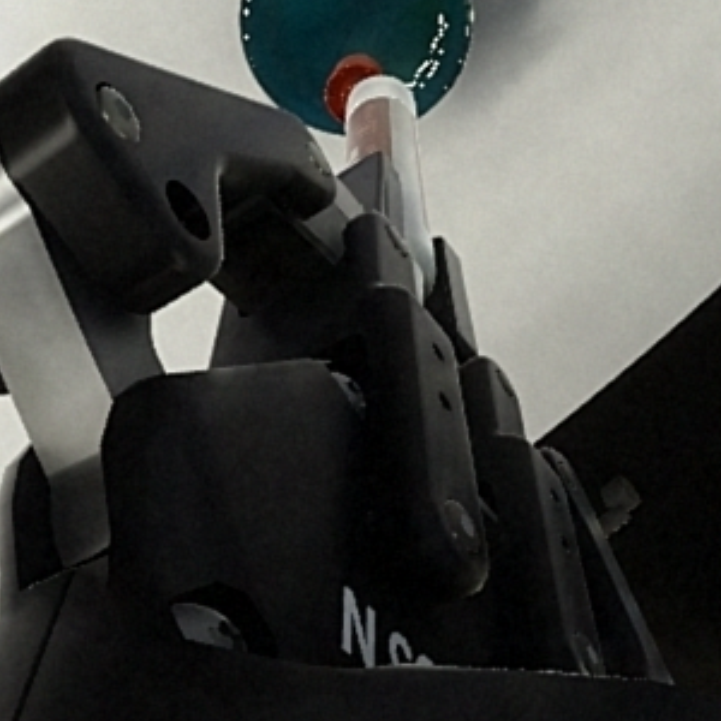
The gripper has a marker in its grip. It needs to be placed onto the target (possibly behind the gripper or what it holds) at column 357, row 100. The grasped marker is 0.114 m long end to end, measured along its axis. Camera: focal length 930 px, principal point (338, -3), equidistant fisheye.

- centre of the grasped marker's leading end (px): (380, 107)
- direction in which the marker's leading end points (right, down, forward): [0.03, -0.21, 0.98]
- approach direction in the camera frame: [0.03, -0.13, 0.99]
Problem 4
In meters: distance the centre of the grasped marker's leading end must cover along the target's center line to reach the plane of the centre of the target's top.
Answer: Hard to tell from nearly end-on: probably 0.0000 to 0.0240 m. A look from the side would settle it.
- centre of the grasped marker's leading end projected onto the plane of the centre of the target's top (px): (380, 96)
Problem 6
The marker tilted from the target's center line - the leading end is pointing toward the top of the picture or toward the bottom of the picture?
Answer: up
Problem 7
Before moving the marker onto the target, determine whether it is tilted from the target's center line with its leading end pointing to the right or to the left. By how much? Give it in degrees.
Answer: 0°
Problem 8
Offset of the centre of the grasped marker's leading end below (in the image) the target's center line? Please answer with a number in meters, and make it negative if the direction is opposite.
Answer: -0.0009
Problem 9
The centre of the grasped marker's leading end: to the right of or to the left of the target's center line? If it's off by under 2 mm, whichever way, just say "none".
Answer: right
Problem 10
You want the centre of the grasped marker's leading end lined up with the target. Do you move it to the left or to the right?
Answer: left
